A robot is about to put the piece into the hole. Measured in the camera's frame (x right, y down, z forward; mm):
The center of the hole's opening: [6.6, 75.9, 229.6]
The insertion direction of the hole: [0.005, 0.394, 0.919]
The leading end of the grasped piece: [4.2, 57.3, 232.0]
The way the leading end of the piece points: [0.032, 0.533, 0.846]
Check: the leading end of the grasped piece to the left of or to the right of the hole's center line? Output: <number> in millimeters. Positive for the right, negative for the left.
-2.4
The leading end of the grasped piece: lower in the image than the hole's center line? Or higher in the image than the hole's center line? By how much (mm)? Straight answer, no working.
18.0 mm higher
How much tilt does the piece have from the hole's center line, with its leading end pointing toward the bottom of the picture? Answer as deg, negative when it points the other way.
9.0
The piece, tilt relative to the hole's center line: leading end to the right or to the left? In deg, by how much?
1.5° right
